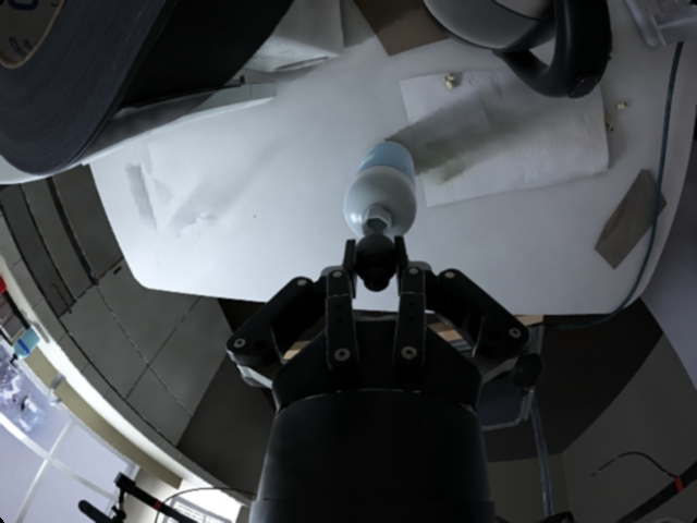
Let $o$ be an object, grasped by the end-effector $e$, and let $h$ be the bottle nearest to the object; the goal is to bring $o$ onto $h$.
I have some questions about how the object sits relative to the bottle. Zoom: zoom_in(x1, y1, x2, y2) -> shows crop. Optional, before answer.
zoom_in(310, 210, 430, 330)
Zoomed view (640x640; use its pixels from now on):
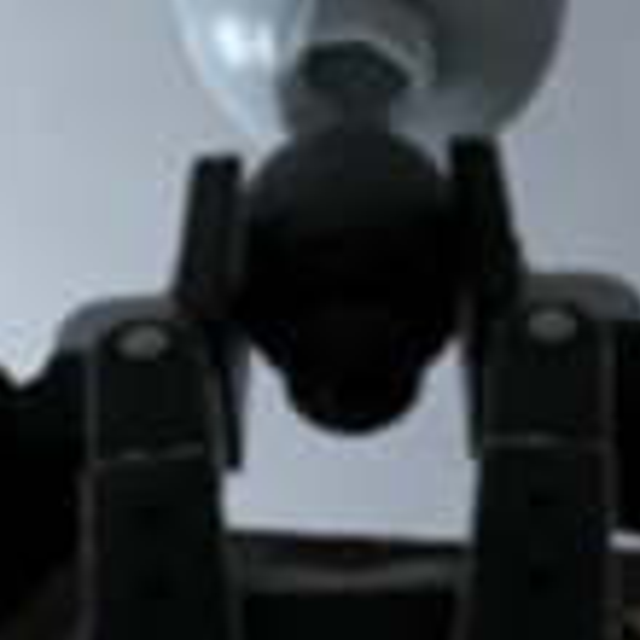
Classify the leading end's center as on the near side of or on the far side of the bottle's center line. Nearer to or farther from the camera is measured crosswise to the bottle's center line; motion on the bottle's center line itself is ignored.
Far side
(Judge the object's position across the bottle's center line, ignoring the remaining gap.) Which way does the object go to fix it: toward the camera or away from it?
Toward the camera, 4.1 mm.
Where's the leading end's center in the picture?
(349,214)
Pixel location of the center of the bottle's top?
(348,100)
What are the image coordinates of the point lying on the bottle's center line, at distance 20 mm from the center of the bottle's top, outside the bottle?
(333,170)
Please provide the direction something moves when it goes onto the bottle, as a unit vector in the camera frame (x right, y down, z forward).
[0.17, -0.55, 0.82]
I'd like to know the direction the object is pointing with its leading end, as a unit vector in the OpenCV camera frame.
[0.06, -0.56, 0.83]
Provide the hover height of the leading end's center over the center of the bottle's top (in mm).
23.1
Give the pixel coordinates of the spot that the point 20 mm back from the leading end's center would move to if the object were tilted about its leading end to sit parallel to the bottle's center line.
(332,301)
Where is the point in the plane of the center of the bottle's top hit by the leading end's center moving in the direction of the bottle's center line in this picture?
(365,129)
